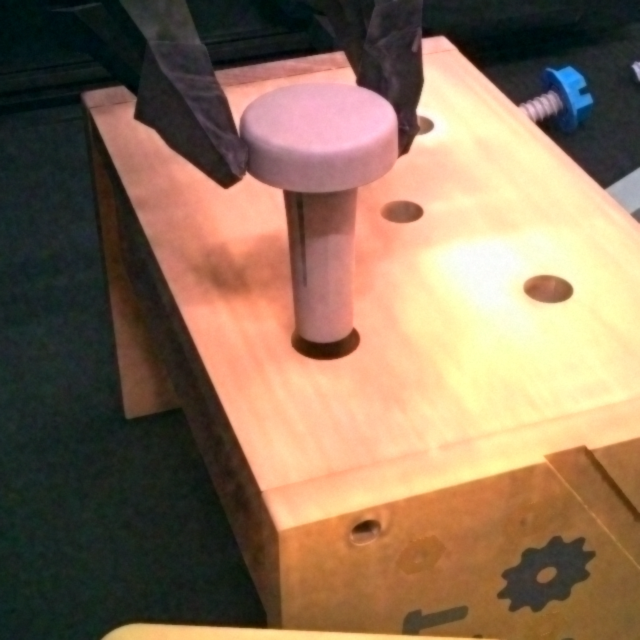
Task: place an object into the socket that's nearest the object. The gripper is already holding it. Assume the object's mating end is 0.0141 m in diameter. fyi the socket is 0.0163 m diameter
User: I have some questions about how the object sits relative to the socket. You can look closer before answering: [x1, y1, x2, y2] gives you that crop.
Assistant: [160, 70, 490, 400]
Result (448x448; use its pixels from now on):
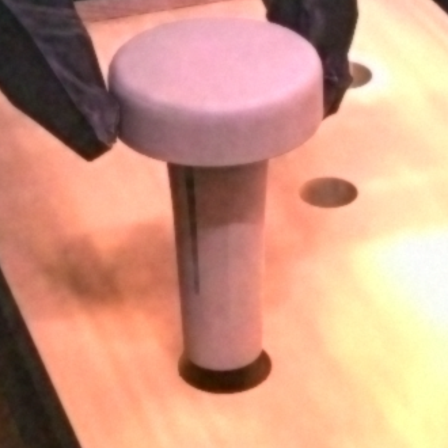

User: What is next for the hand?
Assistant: Move the object 1.7 mm toward the camera. Then slide it straight in.
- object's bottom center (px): [223, 348]
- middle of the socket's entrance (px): [224, 364]
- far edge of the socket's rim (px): [224, 337]
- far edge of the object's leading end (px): [222, 325]
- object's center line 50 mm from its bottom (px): [215, 91]
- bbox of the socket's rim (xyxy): [177, 337, 271, 393]
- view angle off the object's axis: 54 degrees
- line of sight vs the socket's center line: 53 degrees
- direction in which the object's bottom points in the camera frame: [0.03, 0.81, 0.58]
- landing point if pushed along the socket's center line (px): [223, 359]
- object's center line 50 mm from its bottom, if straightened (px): [220, 92]
